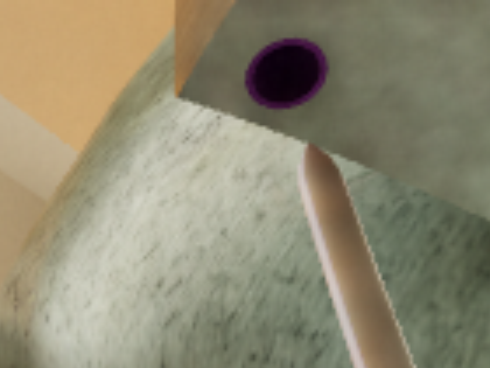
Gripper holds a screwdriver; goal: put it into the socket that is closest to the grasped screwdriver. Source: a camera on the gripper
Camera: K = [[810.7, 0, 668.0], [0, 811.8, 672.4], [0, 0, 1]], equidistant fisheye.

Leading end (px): (309, 146)
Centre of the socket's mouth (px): (286, 74)
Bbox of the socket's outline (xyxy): [252, 44, 320, 103]
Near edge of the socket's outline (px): (279, 46)
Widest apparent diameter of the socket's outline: 71 px
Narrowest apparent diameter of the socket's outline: 56 px
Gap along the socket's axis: 12 mm
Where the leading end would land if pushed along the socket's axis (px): (297, 104)

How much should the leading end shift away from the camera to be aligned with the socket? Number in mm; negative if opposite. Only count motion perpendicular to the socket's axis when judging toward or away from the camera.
-5
